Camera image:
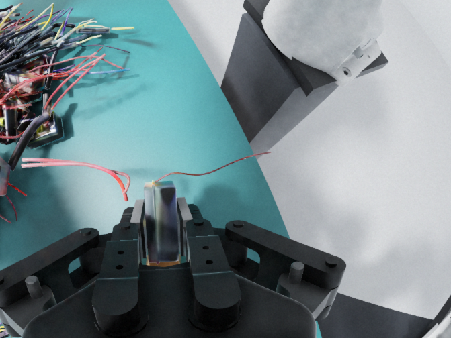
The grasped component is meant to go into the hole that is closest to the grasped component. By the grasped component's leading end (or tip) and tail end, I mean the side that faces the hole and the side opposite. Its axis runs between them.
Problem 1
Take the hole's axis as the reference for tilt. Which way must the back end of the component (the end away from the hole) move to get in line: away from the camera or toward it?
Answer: Toward it
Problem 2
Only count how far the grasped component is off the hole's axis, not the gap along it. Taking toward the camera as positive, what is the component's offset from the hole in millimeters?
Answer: 5.4 mm
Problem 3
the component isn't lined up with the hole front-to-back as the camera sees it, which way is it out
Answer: forward, toward the camera
